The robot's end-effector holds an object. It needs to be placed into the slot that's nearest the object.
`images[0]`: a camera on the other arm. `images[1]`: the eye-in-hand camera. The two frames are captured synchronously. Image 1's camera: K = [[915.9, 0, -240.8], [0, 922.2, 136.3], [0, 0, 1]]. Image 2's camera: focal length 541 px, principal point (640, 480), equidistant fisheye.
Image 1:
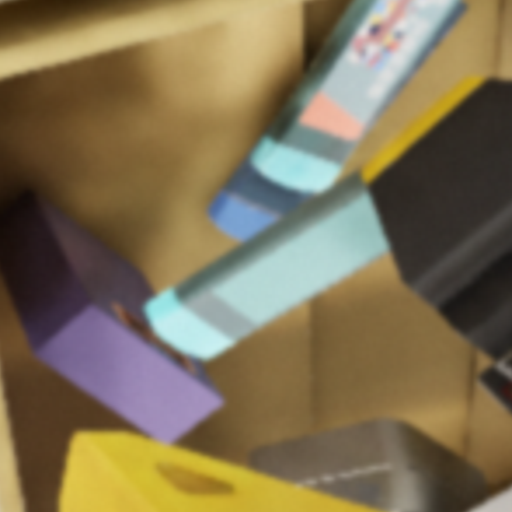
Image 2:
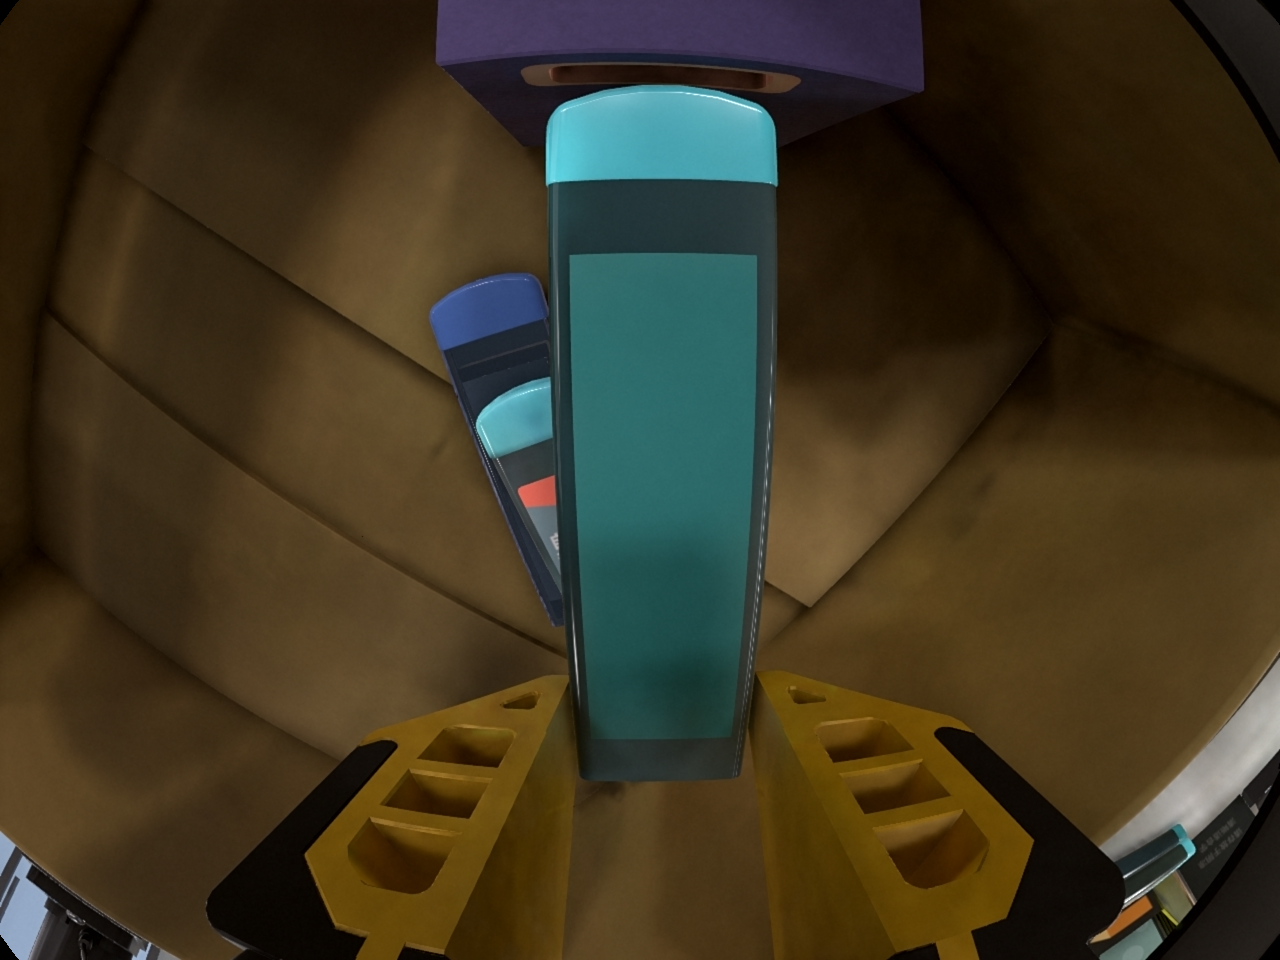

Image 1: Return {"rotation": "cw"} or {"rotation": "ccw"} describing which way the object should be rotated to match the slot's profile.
{"rotation": "cw"}
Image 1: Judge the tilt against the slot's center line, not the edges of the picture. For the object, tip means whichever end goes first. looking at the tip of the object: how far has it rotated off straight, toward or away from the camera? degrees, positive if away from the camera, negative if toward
+8°
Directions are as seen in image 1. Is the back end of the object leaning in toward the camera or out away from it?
toward
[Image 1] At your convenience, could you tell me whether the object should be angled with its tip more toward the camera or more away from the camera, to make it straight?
Toward
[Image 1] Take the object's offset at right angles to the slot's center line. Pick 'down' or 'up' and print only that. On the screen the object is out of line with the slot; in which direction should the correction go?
up
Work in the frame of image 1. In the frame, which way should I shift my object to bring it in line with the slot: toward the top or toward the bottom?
top
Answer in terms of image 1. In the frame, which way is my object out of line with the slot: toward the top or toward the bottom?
bottom
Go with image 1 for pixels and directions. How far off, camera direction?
2 mm too close to the camera.
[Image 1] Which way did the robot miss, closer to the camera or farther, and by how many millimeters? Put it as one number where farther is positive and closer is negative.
-2 mm
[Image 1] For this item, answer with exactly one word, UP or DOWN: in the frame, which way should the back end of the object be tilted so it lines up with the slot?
UP
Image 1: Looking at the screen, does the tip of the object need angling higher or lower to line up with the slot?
Lower
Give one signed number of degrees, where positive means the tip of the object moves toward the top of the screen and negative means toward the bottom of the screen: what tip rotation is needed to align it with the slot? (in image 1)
-7
